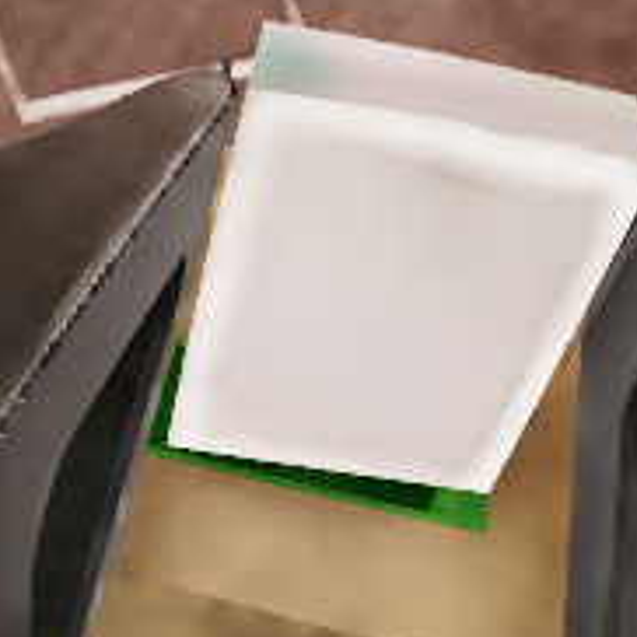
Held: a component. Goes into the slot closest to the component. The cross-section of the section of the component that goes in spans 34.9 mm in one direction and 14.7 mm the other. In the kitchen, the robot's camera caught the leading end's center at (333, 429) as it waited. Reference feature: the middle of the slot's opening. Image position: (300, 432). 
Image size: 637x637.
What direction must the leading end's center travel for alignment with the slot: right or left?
Left

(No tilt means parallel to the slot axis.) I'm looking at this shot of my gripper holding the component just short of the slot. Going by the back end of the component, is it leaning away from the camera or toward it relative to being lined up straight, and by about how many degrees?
Toward the camera, 3°

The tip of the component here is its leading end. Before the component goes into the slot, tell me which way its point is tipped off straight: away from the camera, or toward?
Away

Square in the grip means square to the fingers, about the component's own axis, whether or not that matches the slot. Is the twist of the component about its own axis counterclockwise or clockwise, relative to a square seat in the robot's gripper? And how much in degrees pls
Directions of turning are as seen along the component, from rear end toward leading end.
Counterclockwise, 1°

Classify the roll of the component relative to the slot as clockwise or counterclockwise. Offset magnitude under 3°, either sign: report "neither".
Counterclockwise

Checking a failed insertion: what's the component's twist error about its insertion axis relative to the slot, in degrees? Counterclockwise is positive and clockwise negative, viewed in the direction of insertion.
6°

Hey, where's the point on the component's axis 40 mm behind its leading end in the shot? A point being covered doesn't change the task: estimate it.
(445, 120)

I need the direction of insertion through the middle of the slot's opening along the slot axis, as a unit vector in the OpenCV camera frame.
[-0.28, 0.72, 0.64]

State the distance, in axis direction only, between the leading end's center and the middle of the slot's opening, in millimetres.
2 mm

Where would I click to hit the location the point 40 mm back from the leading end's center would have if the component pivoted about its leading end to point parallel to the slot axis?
(447, 109)

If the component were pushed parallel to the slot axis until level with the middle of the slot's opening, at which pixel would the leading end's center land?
(328, 442)

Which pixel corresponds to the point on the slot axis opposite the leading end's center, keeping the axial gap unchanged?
(305, 419)
